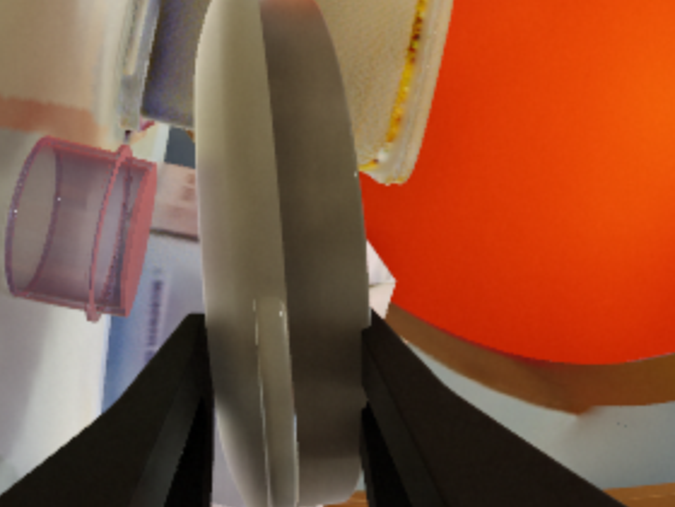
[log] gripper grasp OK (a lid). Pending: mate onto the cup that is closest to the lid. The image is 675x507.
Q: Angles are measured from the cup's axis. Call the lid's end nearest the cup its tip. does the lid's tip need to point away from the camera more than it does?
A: no
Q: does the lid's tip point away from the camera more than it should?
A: yes
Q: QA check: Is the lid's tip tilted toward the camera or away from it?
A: The tip is tilted 3.2° away from the camera.
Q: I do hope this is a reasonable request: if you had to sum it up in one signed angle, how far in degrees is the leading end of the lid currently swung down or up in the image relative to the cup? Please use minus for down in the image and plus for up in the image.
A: -14.3°
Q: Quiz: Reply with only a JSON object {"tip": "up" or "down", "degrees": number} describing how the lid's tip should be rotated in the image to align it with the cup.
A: {"tip": "up", "degrees": 14.3}
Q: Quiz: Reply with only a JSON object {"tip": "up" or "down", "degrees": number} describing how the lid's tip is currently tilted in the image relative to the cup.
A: {"tip": "down", "degrees": 14.3}
